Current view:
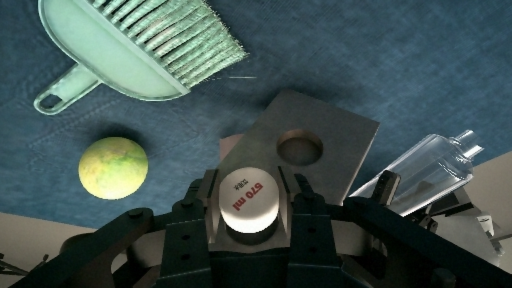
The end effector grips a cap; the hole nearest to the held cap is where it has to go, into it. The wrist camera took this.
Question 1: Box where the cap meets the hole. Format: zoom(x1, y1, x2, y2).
zoom(170, 128, 330, 288)
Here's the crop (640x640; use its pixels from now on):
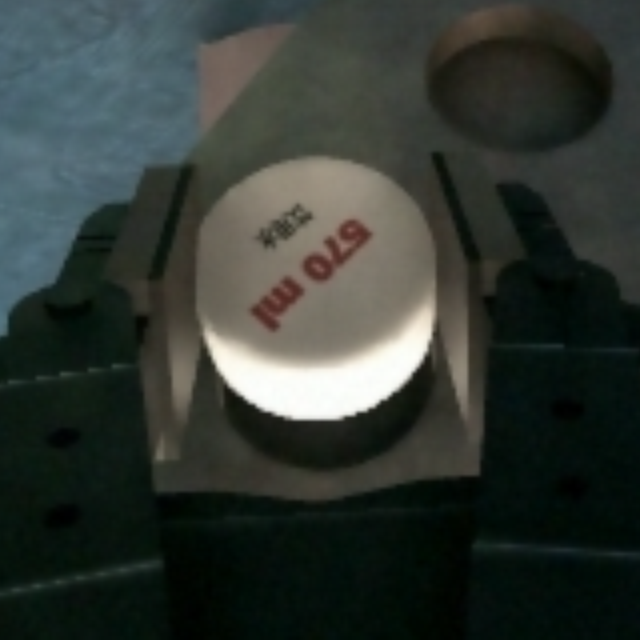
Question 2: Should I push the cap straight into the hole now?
No. Move the cap 0.0060 m to the far side. Then slide it straight in.
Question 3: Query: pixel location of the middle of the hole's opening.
(325, 360)
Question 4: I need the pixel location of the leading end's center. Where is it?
(319, 313)
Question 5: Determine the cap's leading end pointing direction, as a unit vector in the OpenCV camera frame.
[0.05, 0.61, 0.79]
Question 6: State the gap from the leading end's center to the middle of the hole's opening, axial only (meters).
0.0303
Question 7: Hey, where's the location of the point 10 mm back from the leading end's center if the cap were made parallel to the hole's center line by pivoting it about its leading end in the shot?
(314, 280)
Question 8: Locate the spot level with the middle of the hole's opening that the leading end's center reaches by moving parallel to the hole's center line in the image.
(333, 394)
